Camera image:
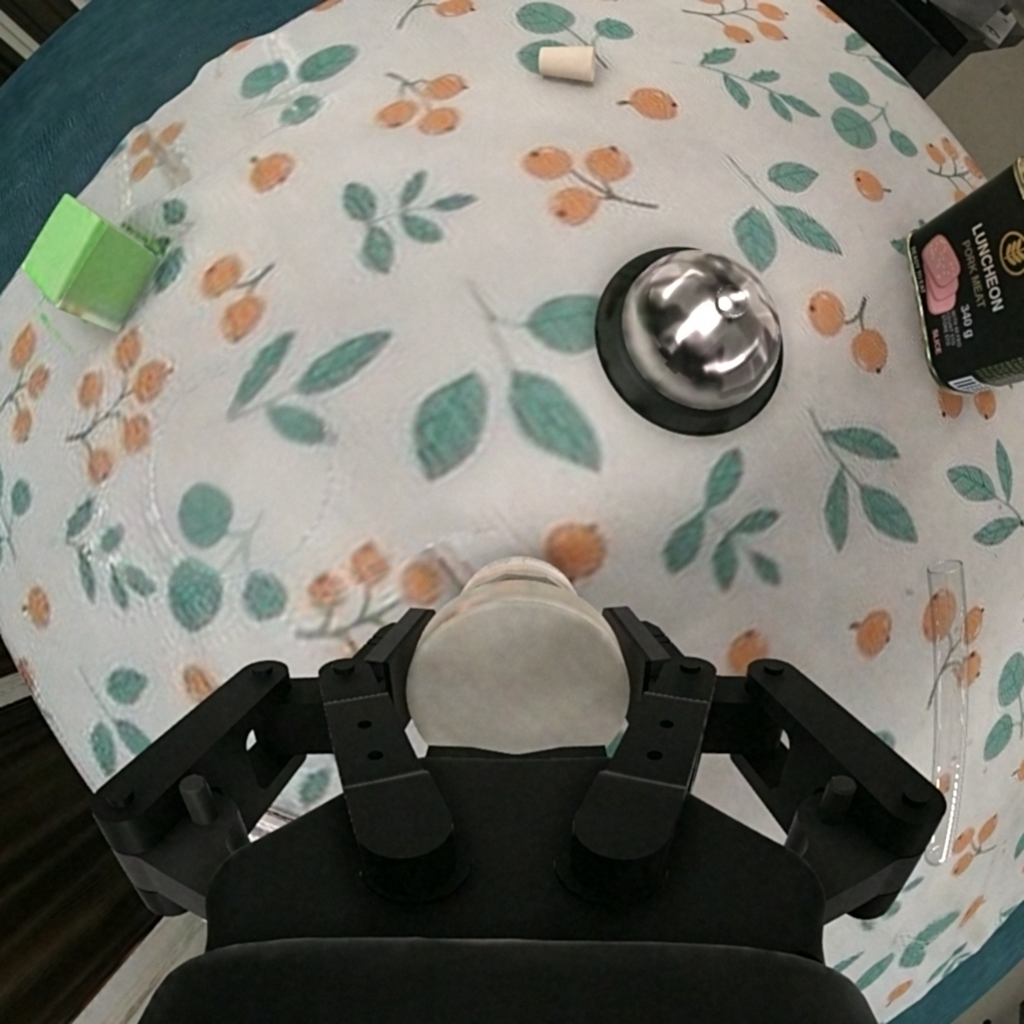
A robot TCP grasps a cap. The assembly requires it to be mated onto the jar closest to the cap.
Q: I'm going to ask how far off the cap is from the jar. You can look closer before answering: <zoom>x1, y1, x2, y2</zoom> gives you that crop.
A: <zoom>330, 490, 660, 820</zoom>
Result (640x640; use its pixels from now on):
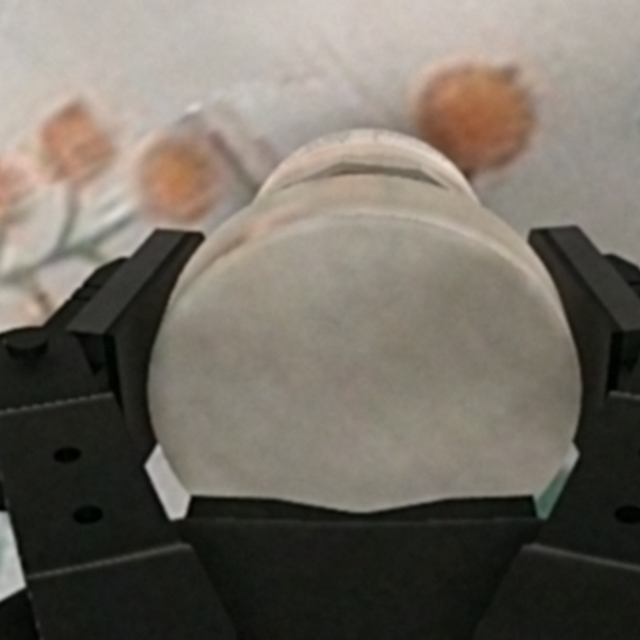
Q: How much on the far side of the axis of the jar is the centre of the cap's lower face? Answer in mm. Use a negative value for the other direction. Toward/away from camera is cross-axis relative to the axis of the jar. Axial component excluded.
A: 0
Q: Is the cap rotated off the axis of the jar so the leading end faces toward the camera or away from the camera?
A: toward
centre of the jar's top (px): [365, 309]
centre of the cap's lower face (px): [365, 363]
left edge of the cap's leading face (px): [163, 356]
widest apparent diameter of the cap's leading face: 404 px
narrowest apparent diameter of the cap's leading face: 345 px
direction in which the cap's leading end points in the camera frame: [0.02, -0.21, 0.98]
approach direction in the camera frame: [0.02, -0.02, 1.00]
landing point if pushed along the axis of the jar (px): [366, 308]
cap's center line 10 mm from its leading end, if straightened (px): [364, 389]
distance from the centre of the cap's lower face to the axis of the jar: 0 mm
